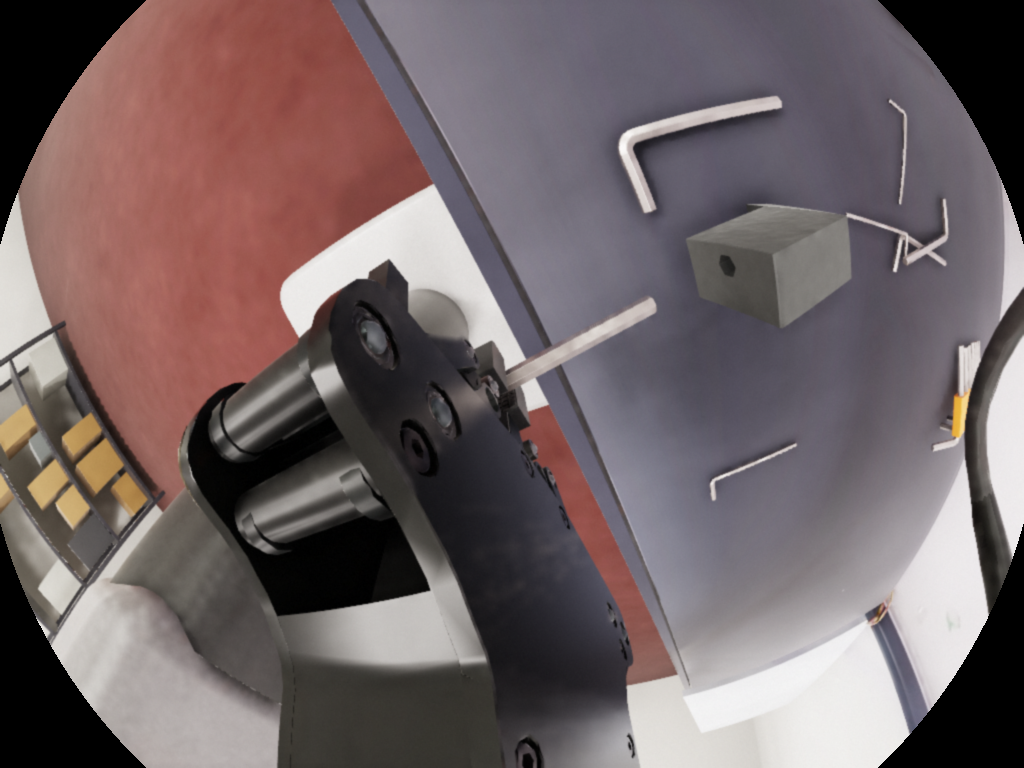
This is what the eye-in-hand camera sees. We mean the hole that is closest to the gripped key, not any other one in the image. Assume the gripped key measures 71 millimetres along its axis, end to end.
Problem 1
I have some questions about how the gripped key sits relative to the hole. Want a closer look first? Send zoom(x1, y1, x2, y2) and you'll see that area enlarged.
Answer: zoom(550, 170, 790, 410)
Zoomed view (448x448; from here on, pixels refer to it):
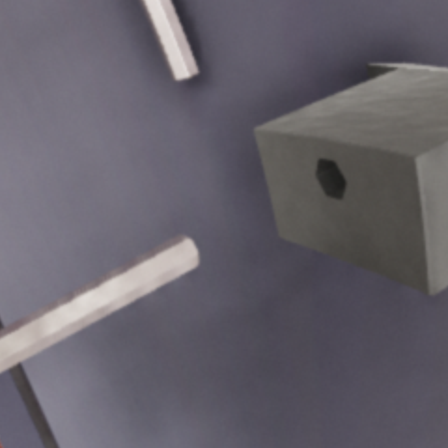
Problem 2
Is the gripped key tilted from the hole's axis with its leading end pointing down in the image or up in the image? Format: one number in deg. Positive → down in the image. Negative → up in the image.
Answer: -1
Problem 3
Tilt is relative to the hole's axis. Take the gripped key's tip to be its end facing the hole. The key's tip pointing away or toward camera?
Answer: toward
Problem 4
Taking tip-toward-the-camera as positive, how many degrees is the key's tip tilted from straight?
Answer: 5 degrees
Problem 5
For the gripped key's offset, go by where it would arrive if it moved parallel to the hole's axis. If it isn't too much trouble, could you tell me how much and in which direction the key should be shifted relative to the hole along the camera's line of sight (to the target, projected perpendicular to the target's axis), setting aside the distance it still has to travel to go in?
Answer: 4.1 mm toward the camera
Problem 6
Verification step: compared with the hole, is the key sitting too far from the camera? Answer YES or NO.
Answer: YES
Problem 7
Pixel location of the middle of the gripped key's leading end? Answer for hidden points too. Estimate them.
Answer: (191, 248)
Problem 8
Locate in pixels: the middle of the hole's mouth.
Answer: (330, 179)
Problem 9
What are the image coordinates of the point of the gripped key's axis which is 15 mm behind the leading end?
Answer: (105, 294)
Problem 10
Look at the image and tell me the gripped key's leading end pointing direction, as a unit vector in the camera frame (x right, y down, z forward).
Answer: [0.88, -0.47, -0.08]
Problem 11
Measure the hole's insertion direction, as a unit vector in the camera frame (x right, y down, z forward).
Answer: [0.89, -0.46, 0.01]
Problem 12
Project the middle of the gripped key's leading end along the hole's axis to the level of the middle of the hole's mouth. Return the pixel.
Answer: (317, 185)
